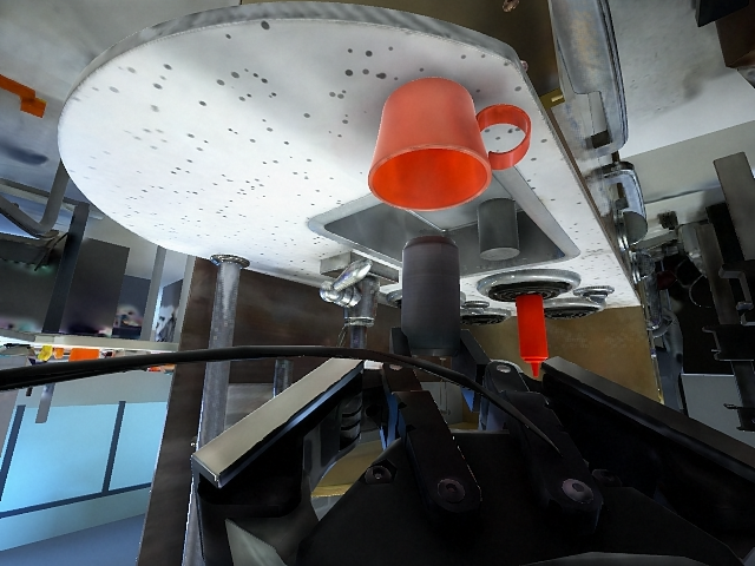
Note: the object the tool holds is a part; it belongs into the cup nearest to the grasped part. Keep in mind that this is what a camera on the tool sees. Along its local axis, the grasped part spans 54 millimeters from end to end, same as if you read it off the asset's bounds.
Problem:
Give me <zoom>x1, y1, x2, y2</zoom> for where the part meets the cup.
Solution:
<zoom>220, 10, 600, 390</zoom>
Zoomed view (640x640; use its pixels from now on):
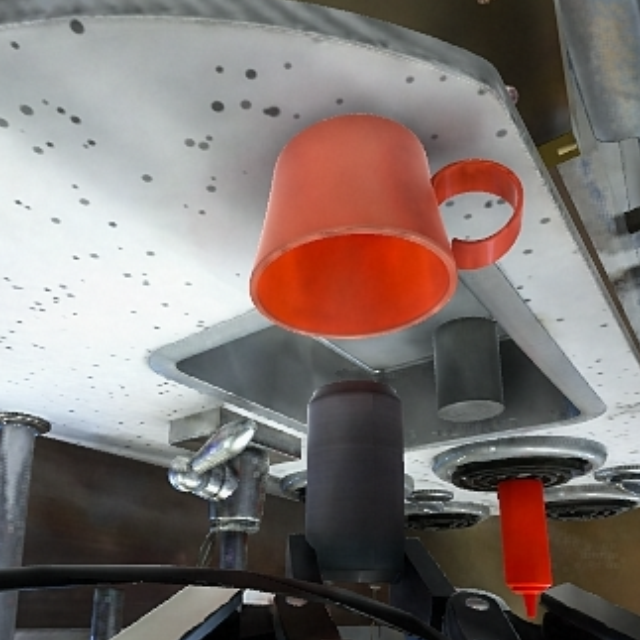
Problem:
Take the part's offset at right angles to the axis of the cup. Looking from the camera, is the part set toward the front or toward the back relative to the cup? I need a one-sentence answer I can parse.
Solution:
It is set toward the back.
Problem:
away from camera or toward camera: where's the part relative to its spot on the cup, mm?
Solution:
away from camera, 11.4 mm
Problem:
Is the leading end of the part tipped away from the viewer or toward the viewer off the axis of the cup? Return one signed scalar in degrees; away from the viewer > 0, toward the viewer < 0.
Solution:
-3
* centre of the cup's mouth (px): (350, 293)
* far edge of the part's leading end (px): (354, 405)
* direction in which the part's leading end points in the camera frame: [0.03, -0.98, 0.20]
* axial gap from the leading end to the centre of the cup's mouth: 26.0 mm
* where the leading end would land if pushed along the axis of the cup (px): (353, 313)
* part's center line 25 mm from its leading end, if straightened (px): (355, 476)
